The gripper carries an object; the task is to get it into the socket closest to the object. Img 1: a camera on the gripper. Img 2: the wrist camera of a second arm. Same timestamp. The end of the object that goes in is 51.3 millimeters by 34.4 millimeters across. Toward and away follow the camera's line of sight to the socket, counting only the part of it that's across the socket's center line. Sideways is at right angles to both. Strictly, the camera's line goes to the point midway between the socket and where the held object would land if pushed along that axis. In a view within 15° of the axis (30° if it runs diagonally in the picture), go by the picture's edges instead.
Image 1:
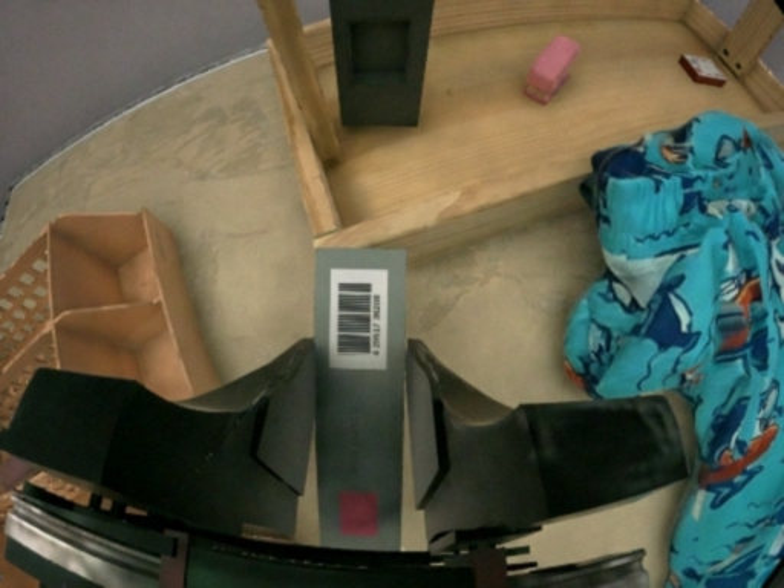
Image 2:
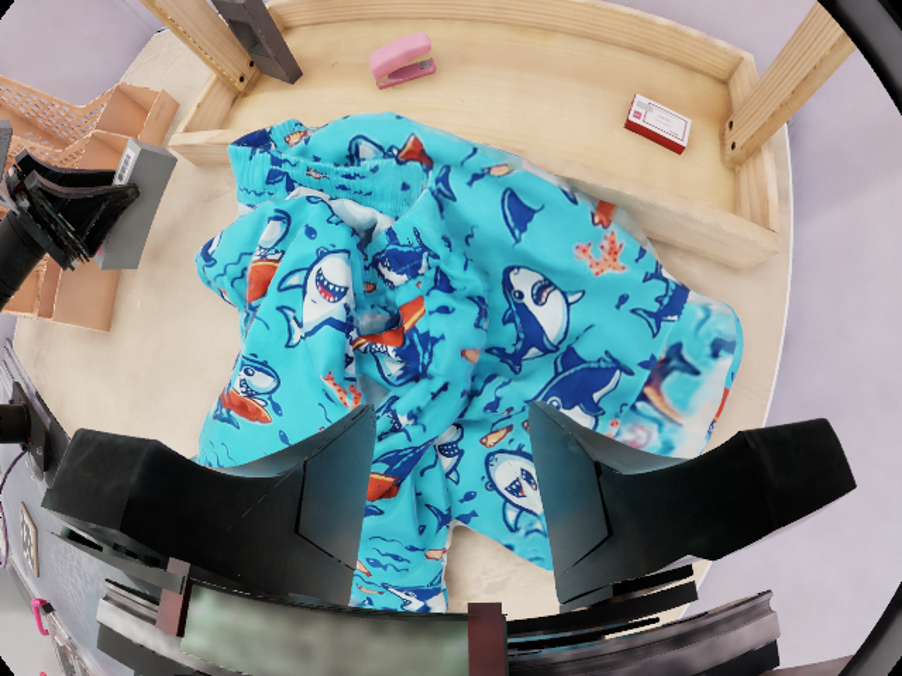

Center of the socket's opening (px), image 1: [379, 54]
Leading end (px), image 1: [363, 258]
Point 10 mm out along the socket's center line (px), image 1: [378, 63]
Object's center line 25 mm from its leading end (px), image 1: [362, 315]
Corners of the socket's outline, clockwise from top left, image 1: [347, 19], [411, 20], [406, 85], [351, 84]
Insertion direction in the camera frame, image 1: [-0.01, -0.95, 0.30]
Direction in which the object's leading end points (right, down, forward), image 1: [0.02, -1.00, 0.07]
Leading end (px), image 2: [154, 148]
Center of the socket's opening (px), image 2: [249, 38]
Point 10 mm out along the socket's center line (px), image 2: [242, 45]
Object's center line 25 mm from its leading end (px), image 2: [143, 171]
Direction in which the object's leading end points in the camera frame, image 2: [0.56, -0.80, -0.21]
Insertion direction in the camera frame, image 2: [0.56, -0.83, 0.03]
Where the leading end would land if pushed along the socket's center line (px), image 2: [247, 38]
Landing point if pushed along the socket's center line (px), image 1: [371, 56]
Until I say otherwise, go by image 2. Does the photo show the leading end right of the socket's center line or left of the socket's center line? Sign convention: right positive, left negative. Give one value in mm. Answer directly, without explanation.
-1.5
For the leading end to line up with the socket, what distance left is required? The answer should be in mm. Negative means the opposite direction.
-1.5
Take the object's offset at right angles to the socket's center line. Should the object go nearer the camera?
Yes
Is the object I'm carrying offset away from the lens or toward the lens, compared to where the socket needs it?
It's offset away from the lens.
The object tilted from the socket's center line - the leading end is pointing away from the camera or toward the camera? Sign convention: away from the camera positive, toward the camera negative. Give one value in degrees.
-9
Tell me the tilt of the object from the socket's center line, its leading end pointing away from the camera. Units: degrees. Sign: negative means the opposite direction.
-9
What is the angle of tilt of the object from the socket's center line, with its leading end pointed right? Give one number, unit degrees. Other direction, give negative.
-11
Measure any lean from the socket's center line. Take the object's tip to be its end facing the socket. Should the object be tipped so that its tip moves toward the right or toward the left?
Its tip should move toward the right.
